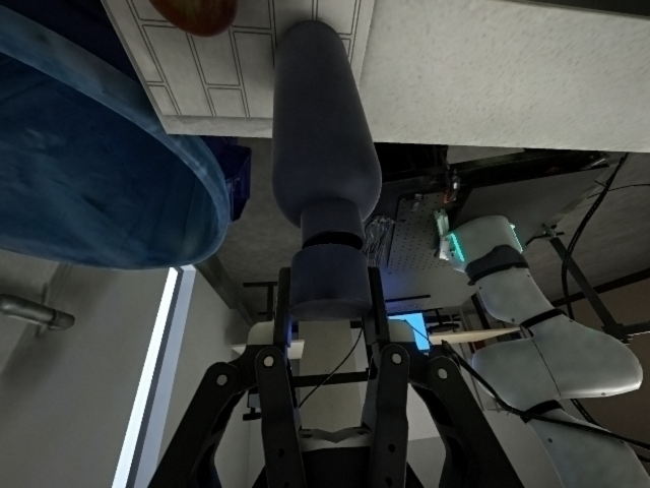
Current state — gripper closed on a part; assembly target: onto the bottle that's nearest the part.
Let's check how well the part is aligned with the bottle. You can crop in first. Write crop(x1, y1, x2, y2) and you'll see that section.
crop(240, 200, 390, 350)
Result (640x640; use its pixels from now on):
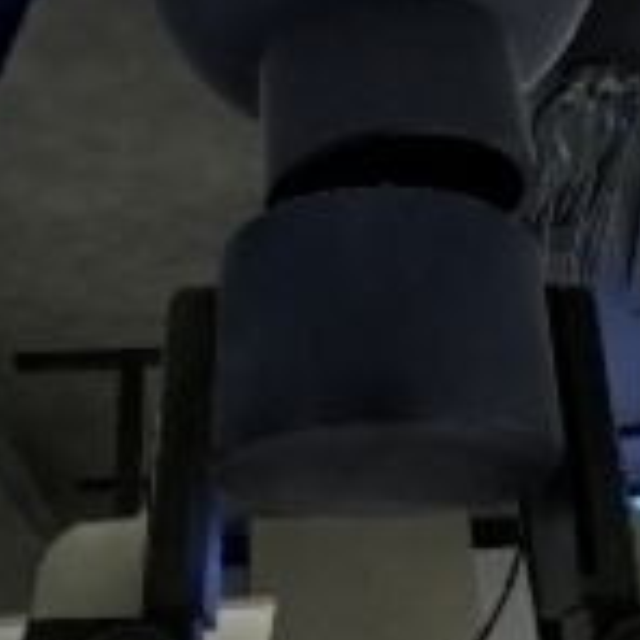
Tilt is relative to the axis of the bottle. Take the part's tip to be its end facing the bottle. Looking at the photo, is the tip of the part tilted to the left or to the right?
To the right.
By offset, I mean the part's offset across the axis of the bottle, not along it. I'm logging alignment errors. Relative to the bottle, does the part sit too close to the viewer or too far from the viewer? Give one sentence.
It sits too far from the viewer.
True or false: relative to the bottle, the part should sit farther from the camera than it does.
False
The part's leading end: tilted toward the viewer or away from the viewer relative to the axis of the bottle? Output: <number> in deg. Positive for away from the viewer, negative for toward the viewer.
0.7
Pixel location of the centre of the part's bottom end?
[378, 266]
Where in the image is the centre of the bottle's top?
[403, 203]
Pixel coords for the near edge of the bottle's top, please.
[396, 126]
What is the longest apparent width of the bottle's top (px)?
278 px
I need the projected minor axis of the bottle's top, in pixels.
138 px
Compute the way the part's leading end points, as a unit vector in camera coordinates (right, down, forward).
[-0.02, -0.86, 0.52]
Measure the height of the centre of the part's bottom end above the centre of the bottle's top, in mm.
7.1 mm
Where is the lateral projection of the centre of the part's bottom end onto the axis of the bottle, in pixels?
[409, 251]
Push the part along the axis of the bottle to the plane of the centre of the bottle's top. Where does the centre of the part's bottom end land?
[373, 219]
